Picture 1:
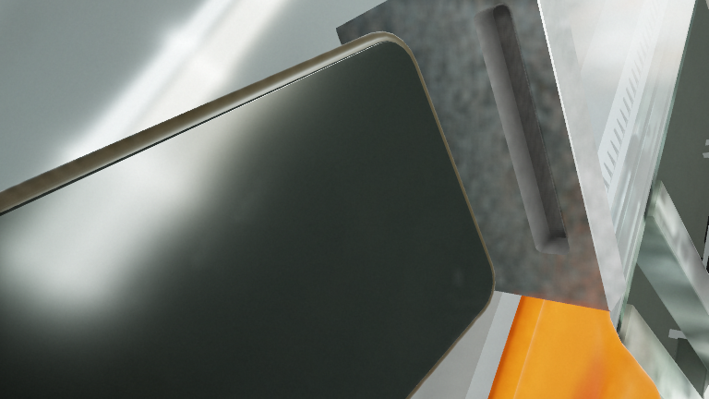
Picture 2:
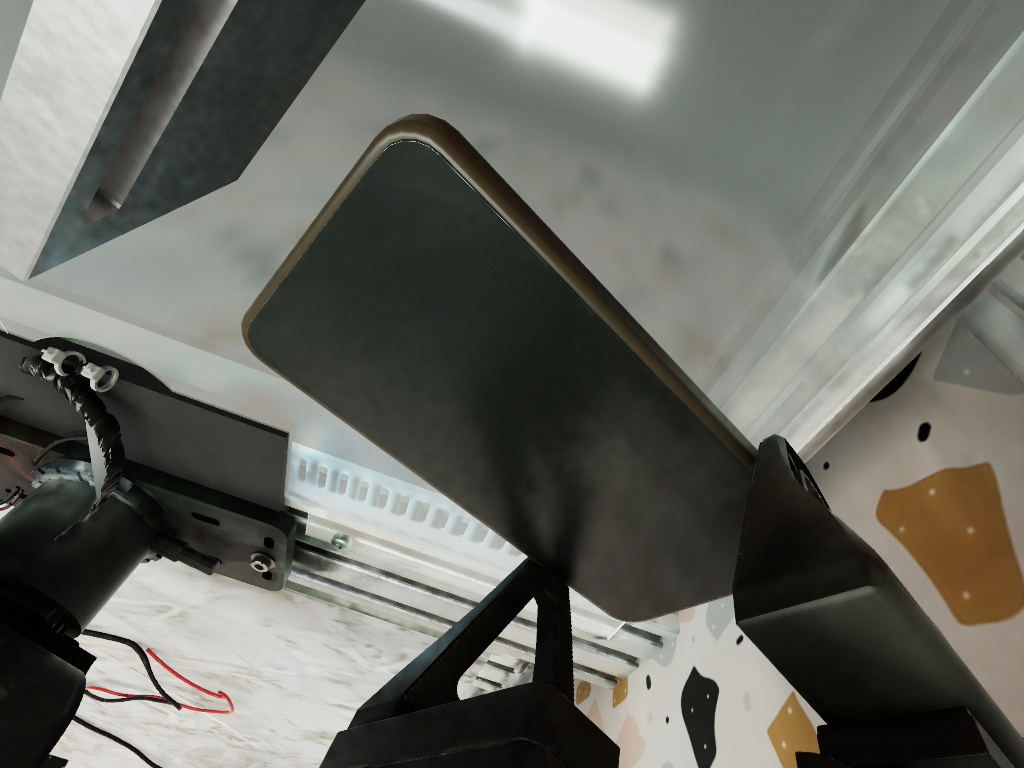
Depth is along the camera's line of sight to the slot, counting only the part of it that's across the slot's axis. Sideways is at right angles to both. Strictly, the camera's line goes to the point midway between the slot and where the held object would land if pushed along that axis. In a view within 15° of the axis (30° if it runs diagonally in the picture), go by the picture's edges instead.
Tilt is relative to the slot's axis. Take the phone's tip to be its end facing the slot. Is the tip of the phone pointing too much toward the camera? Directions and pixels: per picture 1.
Yes
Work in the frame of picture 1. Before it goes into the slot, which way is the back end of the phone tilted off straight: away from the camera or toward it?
The back end is tilted 2° away from the camera.
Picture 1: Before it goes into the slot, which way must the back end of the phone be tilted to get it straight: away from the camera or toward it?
The back end must be tilted 2° toward the camera.
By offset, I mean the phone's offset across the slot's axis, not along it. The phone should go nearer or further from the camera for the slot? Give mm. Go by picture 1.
Nearer, 1.3 mm.
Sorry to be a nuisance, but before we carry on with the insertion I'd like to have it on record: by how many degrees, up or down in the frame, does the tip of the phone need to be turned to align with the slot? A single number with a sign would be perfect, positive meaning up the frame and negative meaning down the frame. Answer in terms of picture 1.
-2°
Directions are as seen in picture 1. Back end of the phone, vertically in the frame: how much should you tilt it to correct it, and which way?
2°, up
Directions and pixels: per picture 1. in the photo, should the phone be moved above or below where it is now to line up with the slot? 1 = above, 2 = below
2
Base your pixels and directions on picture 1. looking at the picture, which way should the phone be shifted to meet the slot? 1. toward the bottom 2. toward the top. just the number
1
